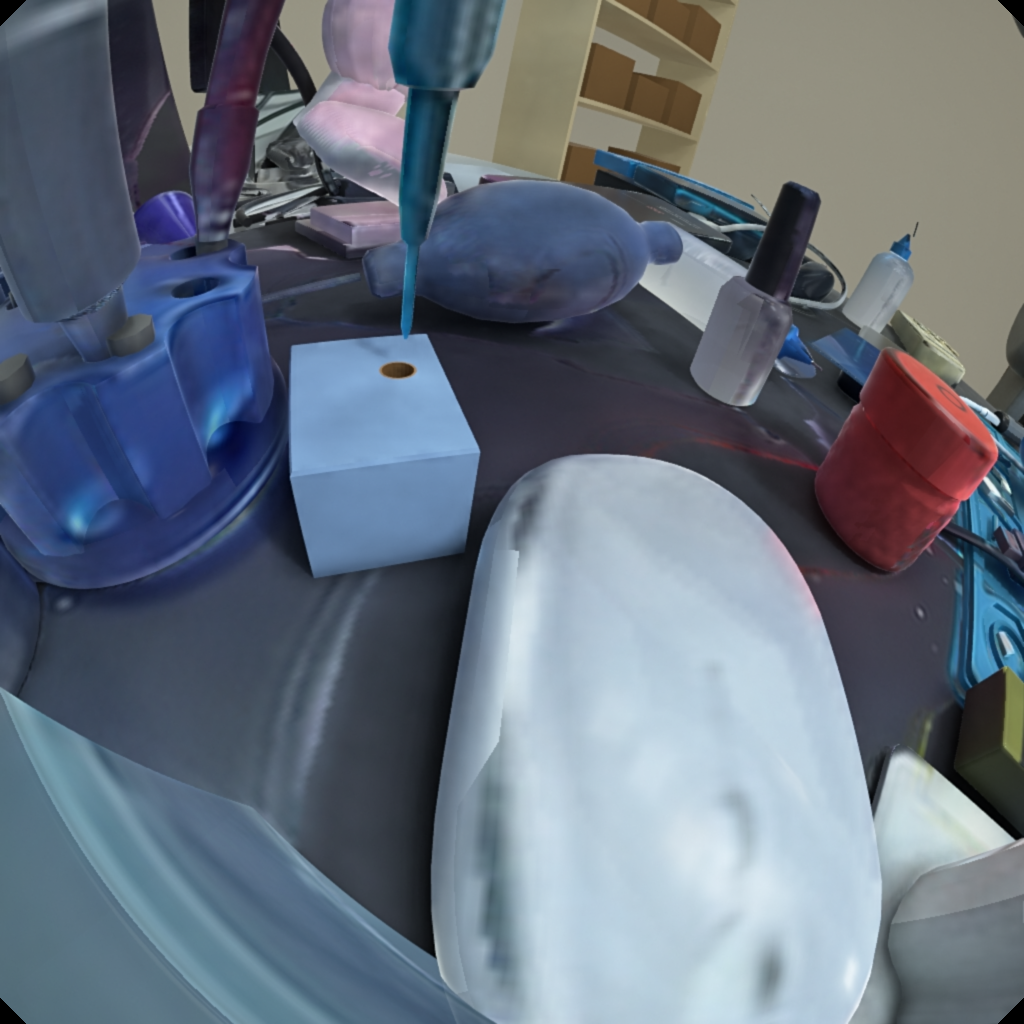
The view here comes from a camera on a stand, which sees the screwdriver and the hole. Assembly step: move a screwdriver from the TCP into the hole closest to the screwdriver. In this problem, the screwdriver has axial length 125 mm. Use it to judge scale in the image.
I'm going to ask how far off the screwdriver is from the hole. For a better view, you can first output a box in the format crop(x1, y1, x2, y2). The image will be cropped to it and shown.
crop(260, 160, 530, 430)
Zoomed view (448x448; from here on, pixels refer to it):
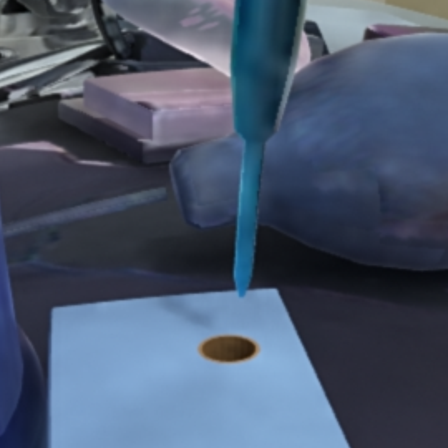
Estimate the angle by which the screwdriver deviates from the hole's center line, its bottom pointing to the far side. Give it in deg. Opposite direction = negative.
6
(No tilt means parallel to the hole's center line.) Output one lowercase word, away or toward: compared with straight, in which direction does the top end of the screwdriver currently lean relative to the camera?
toward
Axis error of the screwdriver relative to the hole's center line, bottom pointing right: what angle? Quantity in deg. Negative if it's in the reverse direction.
-1
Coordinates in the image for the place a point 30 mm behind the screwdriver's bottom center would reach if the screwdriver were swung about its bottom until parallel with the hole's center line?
(265, 7)
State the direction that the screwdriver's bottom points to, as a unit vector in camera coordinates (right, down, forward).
[-0.19, 0.59, 0.79]
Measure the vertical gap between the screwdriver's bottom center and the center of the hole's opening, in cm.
0.54 cm
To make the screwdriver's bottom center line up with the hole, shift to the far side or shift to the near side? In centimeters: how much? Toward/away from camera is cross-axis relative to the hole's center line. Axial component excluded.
near side, 0.18 cm
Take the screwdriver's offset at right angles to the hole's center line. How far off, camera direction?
1.8 mm too far from the camera.
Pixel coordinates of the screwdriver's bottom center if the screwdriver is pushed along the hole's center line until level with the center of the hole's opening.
(239, 340)
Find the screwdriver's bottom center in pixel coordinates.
(241, 295)
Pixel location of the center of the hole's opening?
(228, 348)
